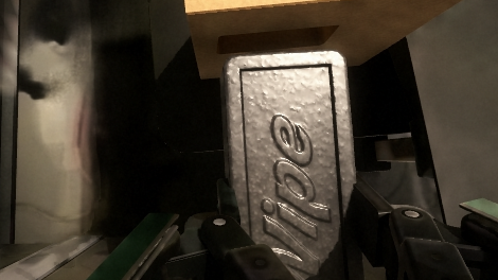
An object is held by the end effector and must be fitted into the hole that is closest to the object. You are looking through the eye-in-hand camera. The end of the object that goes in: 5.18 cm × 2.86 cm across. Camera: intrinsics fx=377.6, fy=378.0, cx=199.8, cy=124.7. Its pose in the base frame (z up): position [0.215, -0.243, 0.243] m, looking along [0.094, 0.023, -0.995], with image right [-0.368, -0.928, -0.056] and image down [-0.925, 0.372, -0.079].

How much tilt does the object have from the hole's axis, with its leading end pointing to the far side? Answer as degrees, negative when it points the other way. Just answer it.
1.1
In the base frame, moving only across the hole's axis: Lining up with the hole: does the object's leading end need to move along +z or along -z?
-z
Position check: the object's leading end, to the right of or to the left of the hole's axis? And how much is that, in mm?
Right, 1.0 mm
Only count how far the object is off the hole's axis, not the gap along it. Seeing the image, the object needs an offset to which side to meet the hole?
The left
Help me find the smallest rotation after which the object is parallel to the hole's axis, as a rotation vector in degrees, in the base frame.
[0, -1, 2]
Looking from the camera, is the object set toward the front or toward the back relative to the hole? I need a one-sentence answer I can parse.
It is set toward the front.
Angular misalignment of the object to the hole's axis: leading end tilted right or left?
Right
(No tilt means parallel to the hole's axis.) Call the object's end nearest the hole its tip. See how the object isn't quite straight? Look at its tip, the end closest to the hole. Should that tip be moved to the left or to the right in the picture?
Left
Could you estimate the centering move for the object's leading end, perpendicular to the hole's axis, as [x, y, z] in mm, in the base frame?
[0.1, 0.3, -4.0]
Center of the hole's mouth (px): (273, 41)
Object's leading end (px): (277, 57)
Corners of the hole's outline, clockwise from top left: (216, 36), (341, 24), (322, 45), (216, 54)
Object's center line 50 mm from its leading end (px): (285, 170)
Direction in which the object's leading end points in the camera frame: [-0.05, -0.99, 0.10]
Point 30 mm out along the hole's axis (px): (279, 106)
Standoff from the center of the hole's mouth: 8.8 mm
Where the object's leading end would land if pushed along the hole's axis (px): (275, 38)
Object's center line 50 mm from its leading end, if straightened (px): (288, 170)
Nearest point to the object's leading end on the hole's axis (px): (275, 59)
